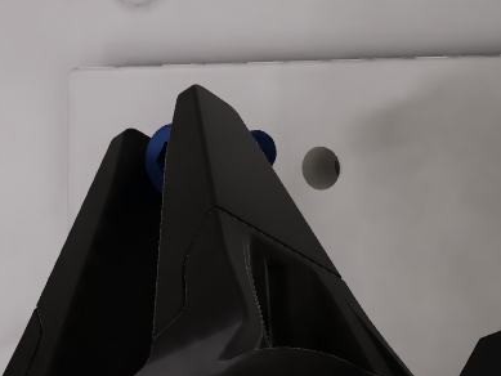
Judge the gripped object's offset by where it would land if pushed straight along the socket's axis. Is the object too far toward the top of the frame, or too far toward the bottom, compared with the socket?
Too far toward the top
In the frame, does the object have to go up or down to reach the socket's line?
It has to go down in the frame.
